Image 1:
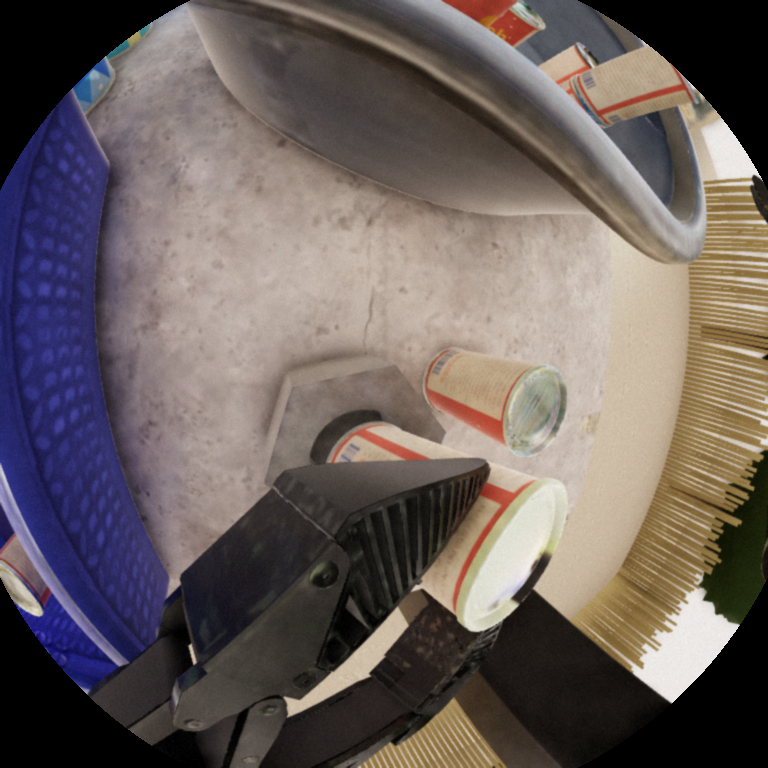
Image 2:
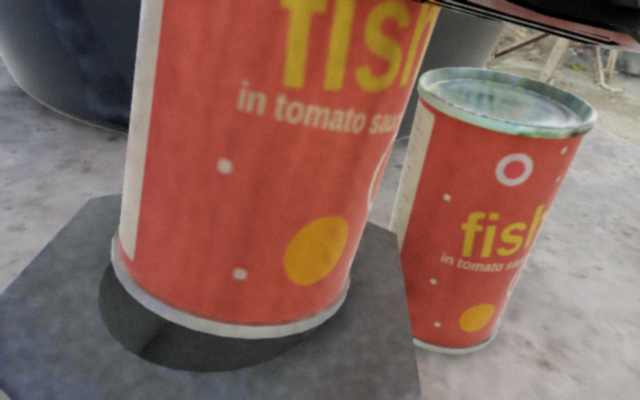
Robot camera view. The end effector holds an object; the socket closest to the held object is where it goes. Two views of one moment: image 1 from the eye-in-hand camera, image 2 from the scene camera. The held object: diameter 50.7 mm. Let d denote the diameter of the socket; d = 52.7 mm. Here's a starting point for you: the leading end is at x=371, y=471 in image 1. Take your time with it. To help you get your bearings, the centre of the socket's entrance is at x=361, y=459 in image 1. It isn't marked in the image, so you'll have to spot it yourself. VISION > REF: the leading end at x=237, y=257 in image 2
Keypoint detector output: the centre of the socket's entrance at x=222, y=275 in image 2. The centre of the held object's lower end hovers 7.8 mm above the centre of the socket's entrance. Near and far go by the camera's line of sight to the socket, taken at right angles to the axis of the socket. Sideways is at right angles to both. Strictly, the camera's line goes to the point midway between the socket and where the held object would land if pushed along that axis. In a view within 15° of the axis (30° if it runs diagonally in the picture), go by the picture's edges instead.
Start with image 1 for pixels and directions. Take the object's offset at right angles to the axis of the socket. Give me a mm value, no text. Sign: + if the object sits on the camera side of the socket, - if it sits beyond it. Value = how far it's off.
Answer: -4.5

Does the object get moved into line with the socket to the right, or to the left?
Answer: left

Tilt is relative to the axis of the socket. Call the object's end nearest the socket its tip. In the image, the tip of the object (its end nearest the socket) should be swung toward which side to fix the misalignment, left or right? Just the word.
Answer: right

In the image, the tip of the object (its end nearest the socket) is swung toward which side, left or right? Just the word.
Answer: left
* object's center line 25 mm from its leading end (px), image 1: x=400, y=490
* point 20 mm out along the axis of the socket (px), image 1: x=373, y=477
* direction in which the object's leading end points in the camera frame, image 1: [-0.53, -0.09, 0.84]
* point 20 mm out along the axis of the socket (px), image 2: x=220, y=204
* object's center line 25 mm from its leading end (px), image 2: x=260, y=153
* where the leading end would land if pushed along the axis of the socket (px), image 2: x=237, y=283
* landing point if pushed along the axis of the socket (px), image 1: x=366, y=464

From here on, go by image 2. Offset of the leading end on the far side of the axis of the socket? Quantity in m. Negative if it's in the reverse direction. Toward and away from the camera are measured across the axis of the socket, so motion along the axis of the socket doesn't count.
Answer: -0.0030

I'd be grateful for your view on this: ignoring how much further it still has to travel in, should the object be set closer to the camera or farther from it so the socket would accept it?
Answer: farther
